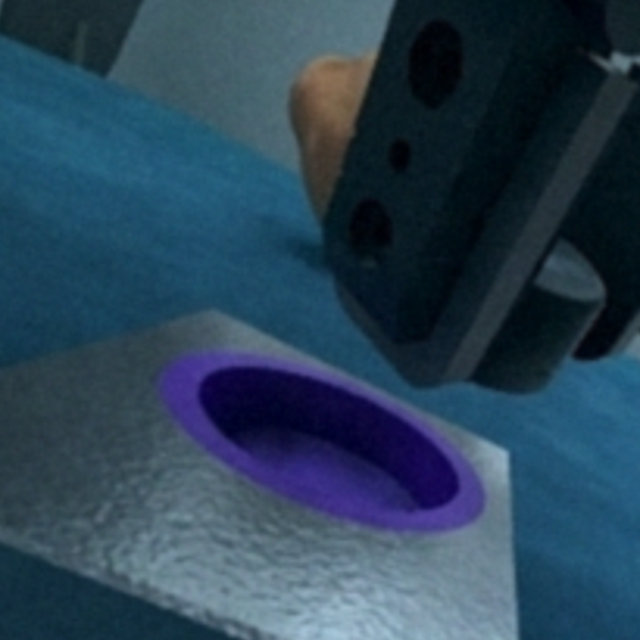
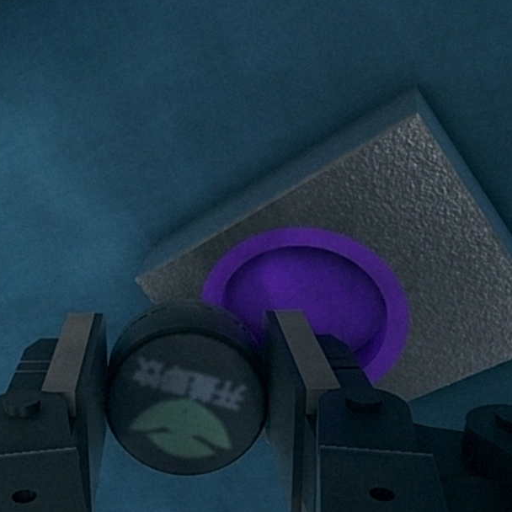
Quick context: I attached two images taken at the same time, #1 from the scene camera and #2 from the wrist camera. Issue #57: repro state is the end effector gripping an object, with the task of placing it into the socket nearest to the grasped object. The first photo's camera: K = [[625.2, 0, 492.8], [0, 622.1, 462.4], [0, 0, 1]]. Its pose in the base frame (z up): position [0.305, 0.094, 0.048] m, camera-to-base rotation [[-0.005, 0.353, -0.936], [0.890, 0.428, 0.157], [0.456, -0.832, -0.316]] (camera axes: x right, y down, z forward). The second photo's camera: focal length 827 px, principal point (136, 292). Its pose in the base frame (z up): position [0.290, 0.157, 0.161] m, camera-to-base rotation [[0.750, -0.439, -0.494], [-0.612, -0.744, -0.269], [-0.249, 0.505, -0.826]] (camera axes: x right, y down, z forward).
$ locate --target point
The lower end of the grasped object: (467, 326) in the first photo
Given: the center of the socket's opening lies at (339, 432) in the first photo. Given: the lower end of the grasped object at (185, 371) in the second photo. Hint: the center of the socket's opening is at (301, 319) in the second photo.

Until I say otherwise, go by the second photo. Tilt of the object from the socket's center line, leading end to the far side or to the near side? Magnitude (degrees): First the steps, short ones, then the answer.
If it were straight, the object would be seen about 38° from end-on
It's seen about 24° from end-on
Its rear end leans 38 - 24 = 14° to the near side, so its leading end points to the far side
Final answer: 14 degrees to the far side

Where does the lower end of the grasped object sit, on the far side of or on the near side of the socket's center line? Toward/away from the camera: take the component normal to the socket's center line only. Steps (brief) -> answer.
The second photo: leading end at (185, 371), socket at (301, 319)
The first photo: leading end at (467, 326), socket at (339, 432)
Let g be the gap along the axis, d the offset away from the second photo's camera, and s the offset to the right in the second photo
s ≈ -19.5 mm
In the second photo it looks 13.5 mm out along the axis: 0.54 g + 0.84 d + 0.09 s = 13.5
In the first photo it looks 22.0 mm out along the axis: 0.93 g + 0.3 d - 0.23 s = 22.0
Solving: g = 16.4 mm, d = 7.6 mm
Final answer: Far side
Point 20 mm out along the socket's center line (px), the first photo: (404, 287)
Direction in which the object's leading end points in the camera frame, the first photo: [-0.48, 0.68, 0.56]
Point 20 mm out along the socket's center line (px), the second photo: (291, 377)
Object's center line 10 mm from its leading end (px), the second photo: (185, 393)
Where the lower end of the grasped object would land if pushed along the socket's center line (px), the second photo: (201, 325)
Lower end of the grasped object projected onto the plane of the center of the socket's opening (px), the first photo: (421, 420)
